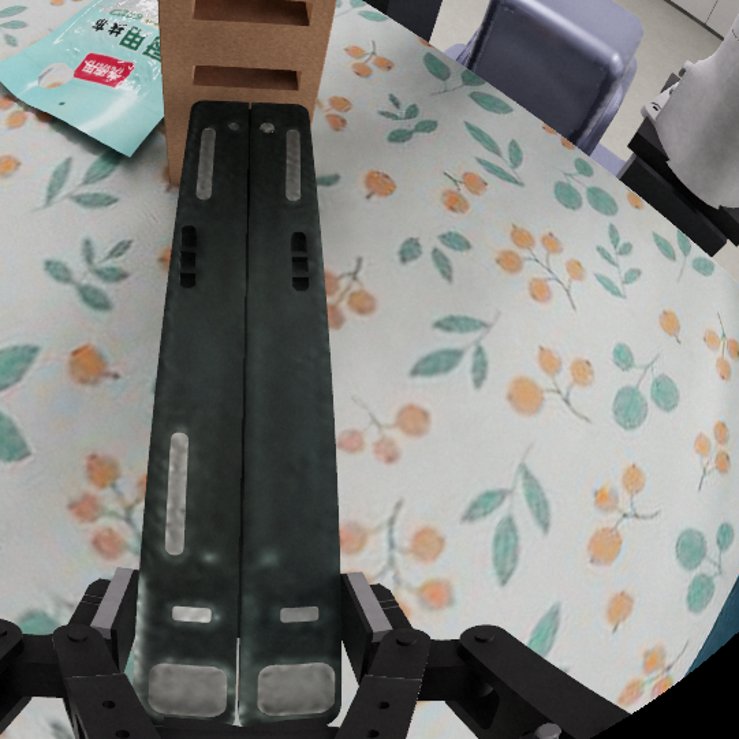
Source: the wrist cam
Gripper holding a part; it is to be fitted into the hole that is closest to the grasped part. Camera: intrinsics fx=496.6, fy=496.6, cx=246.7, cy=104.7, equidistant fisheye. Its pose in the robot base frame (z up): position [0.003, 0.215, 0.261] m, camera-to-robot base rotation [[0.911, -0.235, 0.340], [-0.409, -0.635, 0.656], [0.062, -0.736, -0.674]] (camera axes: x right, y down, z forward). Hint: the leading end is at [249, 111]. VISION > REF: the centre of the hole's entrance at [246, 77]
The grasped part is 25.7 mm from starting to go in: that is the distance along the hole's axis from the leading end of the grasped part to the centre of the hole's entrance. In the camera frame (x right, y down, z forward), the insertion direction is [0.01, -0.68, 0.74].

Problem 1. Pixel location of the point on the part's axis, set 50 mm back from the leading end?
[248, 185]

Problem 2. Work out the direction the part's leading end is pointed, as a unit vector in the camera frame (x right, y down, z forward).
[0.02, -0.67, 0.74]

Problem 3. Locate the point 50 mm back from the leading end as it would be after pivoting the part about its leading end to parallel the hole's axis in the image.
[249, 185]

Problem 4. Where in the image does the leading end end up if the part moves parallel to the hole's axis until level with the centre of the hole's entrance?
[249, 80]

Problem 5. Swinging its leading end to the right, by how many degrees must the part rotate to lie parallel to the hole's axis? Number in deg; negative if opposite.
0

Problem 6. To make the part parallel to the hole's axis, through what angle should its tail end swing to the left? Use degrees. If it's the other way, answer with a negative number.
0

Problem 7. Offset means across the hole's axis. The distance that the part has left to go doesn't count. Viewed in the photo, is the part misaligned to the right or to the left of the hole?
Right

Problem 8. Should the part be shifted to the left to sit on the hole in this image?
Yes

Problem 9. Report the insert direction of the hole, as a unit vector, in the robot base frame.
[0.42, 0.91, 0.00]

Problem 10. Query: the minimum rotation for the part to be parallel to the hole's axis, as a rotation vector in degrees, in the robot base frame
[0, 0, 0]

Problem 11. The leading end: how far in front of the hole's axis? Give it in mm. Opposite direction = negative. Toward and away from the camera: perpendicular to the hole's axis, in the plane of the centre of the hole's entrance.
-2.0

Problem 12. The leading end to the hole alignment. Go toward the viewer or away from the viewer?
Toward

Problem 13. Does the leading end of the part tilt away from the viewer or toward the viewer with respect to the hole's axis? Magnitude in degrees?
Away, 1°

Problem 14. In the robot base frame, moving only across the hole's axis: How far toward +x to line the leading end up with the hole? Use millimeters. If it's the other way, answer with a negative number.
-1.9
